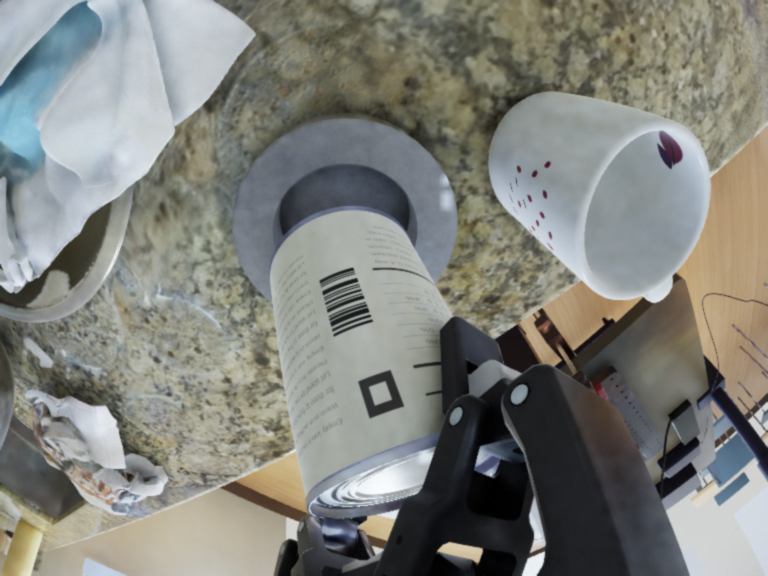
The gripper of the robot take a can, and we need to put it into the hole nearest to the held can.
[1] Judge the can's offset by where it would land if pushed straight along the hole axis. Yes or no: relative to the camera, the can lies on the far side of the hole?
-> Yes
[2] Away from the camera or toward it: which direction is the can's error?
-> Away from the camera.
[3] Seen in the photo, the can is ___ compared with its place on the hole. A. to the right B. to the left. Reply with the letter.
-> B
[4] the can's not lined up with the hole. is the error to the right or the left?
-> to the left
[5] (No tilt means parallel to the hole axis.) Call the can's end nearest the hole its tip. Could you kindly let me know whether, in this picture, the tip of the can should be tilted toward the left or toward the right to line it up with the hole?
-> The tip should be tilted toward the right.
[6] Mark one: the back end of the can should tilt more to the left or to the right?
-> left
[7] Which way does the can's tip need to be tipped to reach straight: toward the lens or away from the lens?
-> Away from the lens, by 12.1°.
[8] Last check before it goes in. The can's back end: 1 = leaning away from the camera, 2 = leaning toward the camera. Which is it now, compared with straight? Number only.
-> 1
